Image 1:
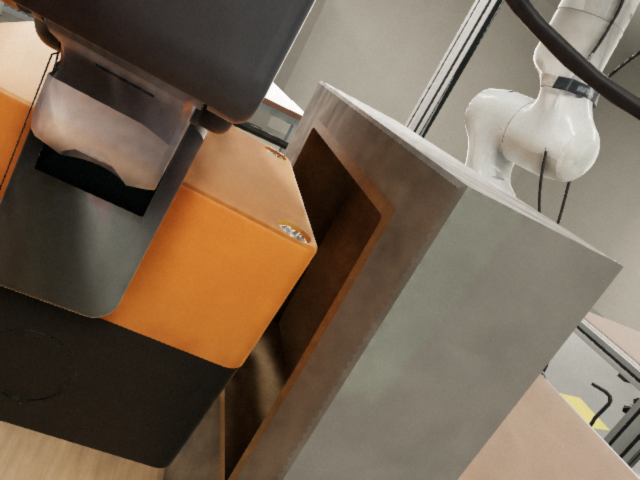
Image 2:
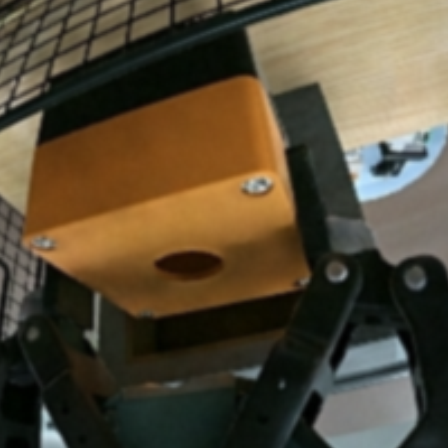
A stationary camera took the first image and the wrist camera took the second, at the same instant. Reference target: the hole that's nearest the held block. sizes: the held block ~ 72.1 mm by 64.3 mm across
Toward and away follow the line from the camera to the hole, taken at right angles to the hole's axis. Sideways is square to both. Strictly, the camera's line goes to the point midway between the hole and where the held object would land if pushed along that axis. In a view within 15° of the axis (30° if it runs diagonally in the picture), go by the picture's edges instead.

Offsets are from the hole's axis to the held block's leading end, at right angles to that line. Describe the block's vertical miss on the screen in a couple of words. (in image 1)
Too far down
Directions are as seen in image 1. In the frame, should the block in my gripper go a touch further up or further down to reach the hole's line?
up
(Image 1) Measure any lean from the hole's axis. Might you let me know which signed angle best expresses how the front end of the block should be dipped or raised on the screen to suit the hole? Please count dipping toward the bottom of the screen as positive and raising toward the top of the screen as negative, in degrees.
-5°
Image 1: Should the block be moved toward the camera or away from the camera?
toward the camera
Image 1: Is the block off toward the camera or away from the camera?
away from the camera
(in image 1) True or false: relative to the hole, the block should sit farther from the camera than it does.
False
